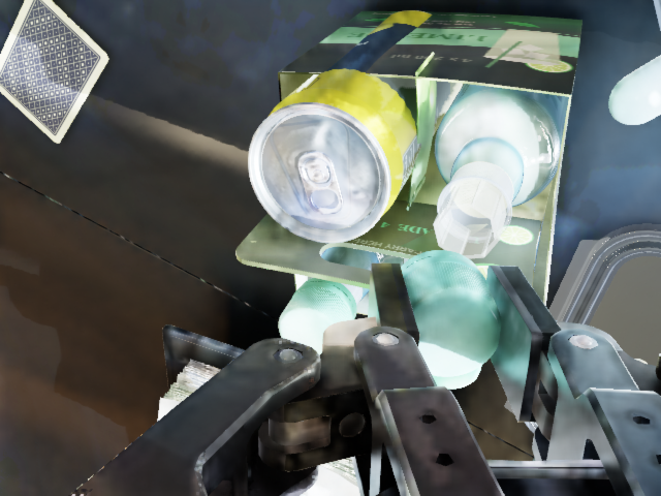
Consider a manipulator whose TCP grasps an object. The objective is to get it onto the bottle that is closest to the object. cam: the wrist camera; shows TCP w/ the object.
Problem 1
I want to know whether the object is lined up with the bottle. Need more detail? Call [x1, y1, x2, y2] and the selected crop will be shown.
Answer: [310, 150, 580, 420]
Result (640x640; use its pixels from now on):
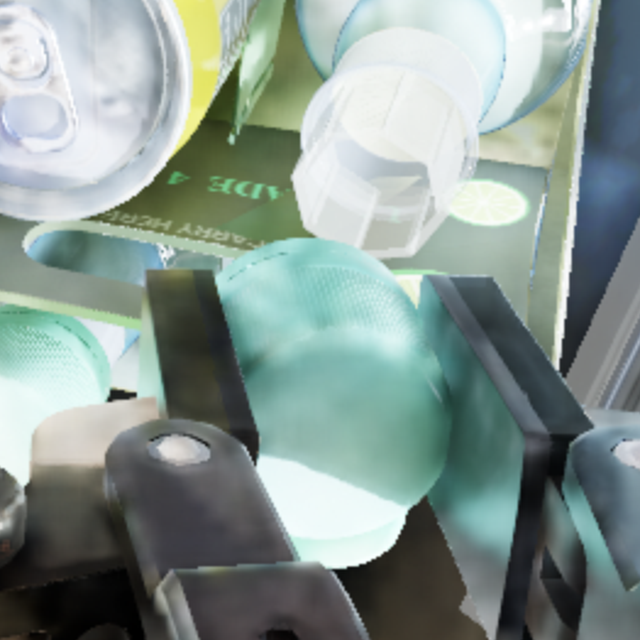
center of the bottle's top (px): [369, 195]
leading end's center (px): [299, 338]
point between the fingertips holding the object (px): [305, 355]
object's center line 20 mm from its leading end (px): [330, 435]
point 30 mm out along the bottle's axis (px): [323, 319]
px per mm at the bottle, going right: 7.7
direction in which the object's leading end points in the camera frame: [-0.01, -0.42, 0.91]
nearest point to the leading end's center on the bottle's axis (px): [308, 359]
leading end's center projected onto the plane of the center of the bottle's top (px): [362, 175]
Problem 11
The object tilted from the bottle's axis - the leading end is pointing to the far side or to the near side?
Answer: far side
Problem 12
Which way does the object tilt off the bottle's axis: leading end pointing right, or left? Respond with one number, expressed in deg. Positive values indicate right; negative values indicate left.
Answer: -18
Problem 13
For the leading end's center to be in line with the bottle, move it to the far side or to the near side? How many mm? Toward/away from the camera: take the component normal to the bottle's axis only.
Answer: far side, 2.4 mm
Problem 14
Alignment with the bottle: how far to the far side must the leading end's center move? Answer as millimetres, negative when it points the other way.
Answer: 2.4
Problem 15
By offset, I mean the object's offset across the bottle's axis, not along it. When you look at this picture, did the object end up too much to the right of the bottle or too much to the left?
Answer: left
